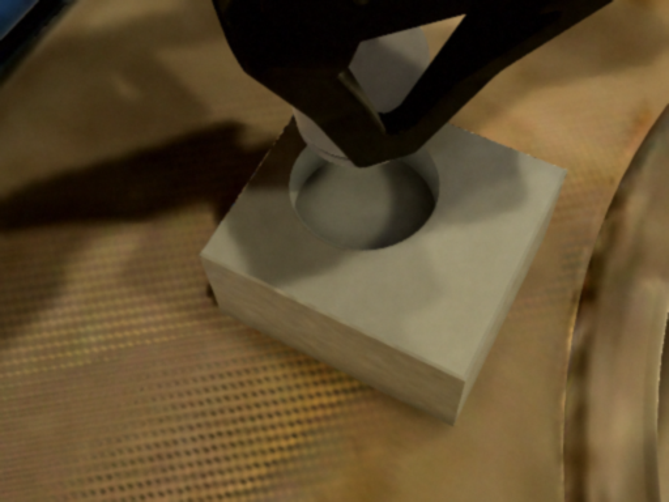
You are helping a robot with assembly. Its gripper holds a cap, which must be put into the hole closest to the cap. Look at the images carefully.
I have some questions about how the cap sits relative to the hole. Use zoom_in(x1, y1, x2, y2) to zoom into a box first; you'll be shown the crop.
zoom_in(210, 0, 550, 340)
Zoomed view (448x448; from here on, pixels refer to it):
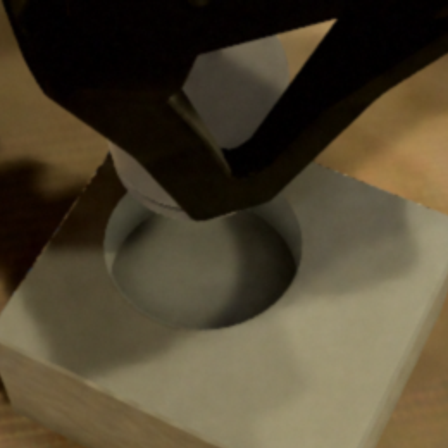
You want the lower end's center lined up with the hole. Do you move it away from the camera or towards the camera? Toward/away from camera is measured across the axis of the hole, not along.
towards
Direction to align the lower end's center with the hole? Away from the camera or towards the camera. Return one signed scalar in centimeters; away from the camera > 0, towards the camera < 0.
-1.35
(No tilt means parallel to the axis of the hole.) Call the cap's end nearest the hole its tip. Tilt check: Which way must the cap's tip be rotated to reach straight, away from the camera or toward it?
The tip must be rotated 4.2° toward the camera.
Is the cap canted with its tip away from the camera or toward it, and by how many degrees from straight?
Tip away from the camera, 4.2°
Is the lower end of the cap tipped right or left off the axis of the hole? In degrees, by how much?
2.7° right
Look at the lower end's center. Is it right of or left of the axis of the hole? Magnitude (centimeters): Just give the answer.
0.01 cm left
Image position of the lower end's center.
(199, 145)
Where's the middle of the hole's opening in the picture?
(202, 242)
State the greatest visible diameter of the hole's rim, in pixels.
198
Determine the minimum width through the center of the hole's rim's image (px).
168
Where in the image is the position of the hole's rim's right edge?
(302, 239)
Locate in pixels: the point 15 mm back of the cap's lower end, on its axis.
(193, 95)
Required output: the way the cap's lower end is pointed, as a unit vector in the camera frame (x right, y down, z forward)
[0.09, 0.40, 0.91]
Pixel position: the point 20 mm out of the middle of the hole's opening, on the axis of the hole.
(201, 176)
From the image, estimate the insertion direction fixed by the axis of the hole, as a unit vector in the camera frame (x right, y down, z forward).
[0.04, 0.47, 0.88]
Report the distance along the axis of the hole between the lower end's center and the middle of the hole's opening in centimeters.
1.06 cm
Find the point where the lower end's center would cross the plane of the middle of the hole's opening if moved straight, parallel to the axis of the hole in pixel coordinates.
(200, 180)
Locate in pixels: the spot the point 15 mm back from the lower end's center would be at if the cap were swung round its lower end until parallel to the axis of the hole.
(197, 89)
